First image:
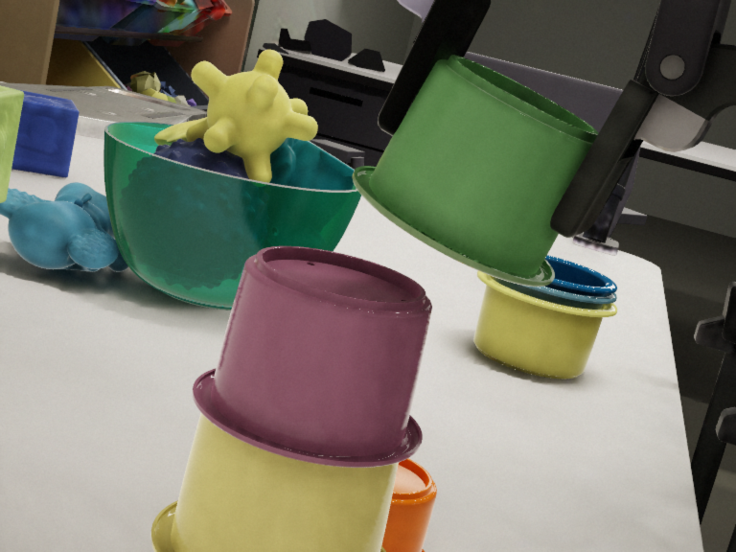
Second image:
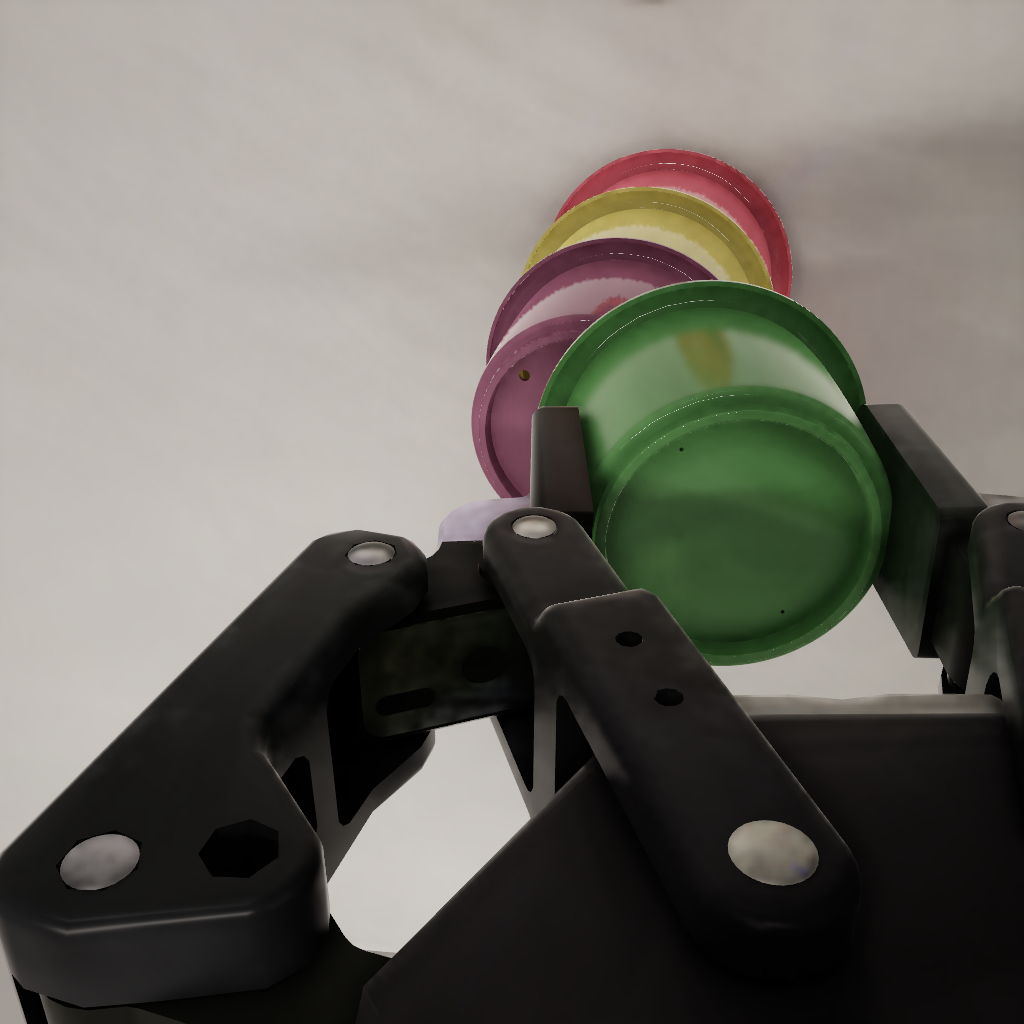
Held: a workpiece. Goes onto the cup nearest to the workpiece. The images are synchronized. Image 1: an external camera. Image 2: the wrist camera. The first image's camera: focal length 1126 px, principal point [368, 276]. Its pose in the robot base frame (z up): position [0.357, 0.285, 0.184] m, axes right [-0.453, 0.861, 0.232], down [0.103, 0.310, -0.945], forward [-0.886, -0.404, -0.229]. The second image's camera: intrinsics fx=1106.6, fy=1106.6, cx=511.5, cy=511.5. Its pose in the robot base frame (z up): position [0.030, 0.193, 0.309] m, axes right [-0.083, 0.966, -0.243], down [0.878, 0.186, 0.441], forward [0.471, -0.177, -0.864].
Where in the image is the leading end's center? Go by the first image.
[450, 229]
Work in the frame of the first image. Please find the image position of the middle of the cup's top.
[341, 272]
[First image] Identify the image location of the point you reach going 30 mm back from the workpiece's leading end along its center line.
[510, 120]
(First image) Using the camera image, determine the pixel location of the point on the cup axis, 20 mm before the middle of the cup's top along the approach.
[360, 194]
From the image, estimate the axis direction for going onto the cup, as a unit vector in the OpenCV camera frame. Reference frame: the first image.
[-0.23, 0.95, 0.23]
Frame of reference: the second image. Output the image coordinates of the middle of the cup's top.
[587, 441]
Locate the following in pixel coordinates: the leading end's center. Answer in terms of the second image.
[697, 440]
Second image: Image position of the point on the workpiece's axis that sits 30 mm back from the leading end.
[729, 521]
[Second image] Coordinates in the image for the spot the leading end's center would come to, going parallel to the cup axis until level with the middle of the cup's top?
[706, 405]
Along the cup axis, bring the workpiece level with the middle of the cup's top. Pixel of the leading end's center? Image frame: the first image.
[434, 293]
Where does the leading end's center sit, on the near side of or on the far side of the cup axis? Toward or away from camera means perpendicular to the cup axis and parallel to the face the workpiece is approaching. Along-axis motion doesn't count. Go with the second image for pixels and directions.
Near side
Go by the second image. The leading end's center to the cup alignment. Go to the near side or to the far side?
Far side
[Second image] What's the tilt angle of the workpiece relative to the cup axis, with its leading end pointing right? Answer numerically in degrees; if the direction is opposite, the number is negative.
-13.3
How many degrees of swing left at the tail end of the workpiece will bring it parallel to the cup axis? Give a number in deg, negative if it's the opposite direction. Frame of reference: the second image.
13.3
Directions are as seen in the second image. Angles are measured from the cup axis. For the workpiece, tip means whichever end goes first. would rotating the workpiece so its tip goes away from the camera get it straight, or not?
no
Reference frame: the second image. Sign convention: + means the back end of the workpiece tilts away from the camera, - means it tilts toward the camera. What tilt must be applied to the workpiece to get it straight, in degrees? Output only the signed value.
+4.7
